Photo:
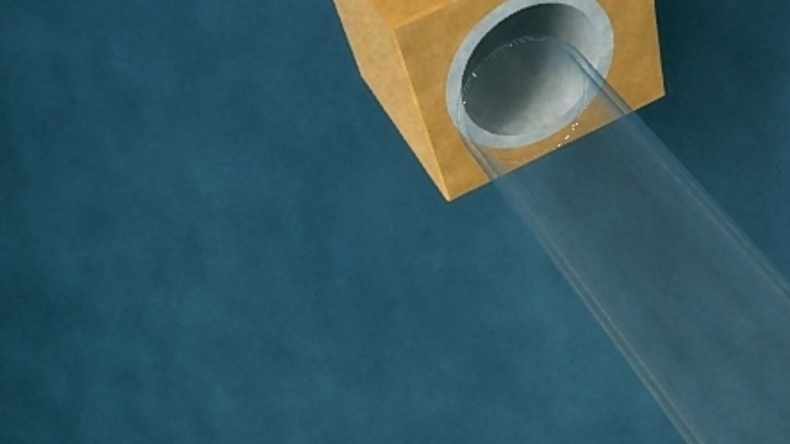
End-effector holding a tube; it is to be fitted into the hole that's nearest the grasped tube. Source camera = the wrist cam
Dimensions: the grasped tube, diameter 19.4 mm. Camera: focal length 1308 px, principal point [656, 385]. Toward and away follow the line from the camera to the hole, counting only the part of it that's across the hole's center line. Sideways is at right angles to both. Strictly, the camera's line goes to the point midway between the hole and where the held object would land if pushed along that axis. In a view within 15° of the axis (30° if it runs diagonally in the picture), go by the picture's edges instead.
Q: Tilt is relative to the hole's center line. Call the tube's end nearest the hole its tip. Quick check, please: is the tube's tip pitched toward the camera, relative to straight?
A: No
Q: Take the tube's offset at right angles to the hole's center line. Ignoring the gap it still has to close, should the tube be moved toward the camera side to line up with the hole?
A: No
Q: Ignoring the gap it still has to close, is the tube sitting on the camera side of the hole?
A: Yes
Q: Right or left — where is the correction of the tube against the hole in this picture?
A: Right
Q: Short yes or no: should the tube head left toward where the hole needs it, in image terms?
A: No
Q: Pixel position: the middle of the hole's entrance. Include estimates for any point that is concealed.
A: [531, 71]
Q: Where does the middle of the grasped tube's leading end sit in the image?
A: [523, 101]
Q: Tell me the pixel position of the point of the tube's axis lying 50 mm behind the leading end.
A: [717, 335]
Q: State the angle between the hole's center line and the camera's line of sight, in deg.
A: 45.4°
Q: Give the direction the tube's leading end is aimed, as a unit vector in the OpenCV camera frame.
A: [-0.48, -0.64, 0.60]
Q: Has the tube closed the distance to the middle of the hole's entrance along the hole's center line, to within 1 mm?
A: No
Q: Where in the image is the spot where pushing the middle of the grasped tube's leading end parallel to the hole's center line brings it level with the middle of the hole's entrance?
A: [505, 77]
